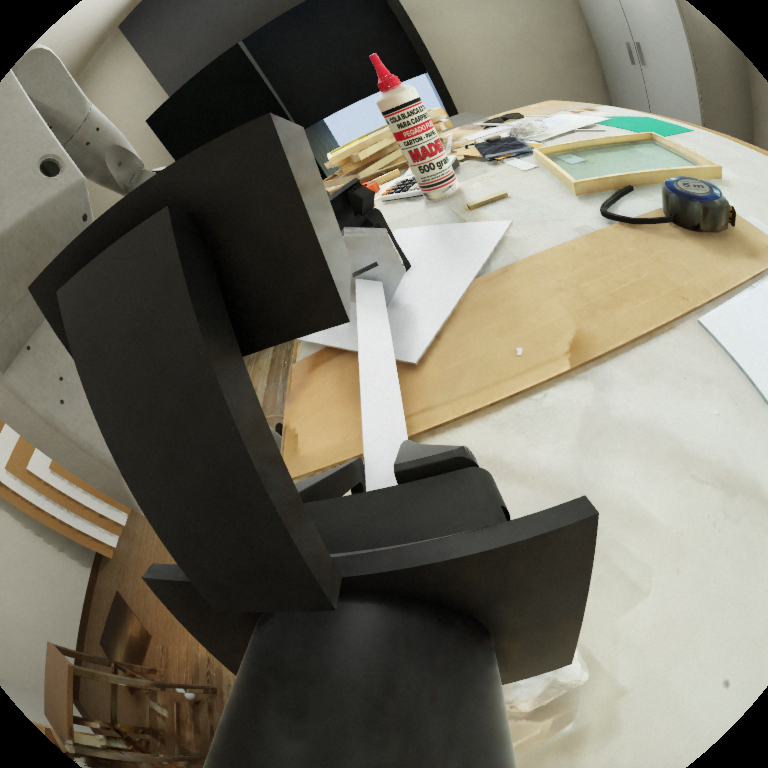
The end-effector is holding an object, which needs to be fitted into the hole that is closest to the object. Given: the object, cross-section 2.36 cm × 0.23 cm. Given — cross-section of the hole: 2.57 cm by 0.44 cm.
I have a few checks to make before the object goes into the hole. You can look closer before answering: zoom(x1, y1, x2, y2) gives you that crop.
zoom(320, 220, 440, 340)
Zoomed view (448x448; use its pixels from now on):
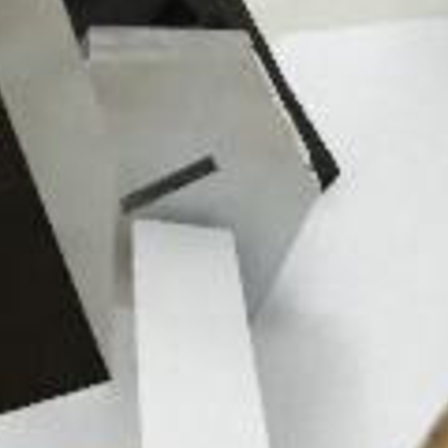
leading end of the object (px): (181, 228)
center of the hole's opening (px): (165, 186)
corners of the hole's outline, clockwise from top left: (112, 202), (210, 155), (219, 169), (121, 216)
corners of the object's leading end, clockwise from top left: (133, 218), (231, 230), (229, 238), (131, 227)
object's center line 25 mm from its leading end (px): (187, 282)
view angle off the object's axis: 29 degrees
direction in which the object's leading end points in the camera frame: [-0.09, -0.72, 0.69]
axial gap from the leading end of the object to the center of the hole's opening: 3.2 mm
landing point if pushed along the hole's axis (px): (180, 222)

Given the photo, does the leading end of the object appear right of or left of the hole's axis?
right

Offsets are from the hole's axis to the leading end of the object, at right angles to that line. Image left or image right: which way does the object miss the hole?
Image right

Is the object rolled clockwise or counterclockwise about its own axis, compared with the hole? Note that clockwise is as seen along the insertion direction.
clockwise

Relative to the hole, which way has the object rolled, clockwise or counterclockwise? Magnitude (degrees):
clockwise, 36 degrees

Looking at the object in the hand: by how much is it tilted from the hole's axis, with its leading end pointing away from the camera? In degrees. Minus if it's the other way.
-1

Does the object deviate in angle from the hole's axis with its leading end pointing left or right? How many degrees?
right, 1 degree

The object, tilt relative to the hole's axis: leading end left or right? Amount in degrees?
right, 1 degree

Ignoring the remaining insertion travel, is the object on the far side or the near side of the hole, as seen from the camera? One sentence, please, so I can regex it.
It is on the far side.

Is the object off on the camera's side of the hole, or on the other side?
the other side
